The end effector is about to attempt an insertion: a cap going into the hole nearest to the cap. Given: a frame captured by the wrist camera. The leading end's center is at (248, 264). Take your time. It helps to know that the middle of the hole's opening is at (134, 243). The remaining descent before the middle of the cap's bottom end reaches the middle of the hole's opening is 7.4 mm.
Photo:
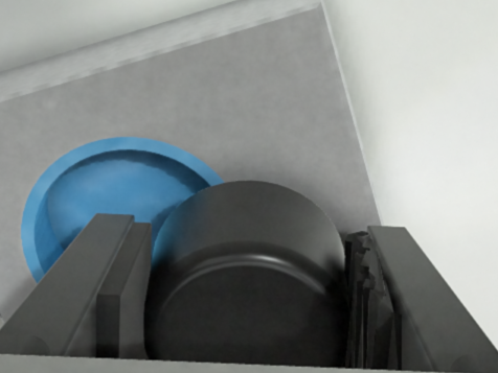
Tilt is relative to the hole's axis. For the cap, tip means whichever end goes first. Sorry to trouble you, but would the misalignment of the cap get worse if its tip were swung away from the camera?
No
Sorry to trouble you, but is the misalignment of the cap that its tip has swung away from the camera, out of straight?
No
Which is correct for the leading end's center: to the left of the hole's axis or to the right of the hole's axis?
Right
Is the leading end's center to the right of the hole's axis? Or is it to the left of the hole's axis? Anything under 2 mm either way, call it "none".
Right
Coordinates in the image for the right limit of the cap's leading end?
(343, 277)
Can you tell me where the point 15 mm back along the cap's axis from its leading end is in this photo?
(247, 312)
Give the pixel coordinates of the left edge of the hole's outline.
(33, 229)
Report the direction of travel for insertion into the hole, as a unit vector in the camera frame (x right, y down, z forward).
[0.01, -0.51, 0.86]
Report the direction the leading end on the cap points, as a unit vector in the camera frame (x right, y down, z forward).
[0.01, -0.56, 0.83]
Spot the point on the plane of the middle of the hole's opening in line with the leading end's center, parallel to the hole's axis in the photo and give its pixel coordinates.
(249, 245)
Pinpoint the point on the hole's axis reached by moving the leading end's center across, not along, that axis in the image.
(129, 262)
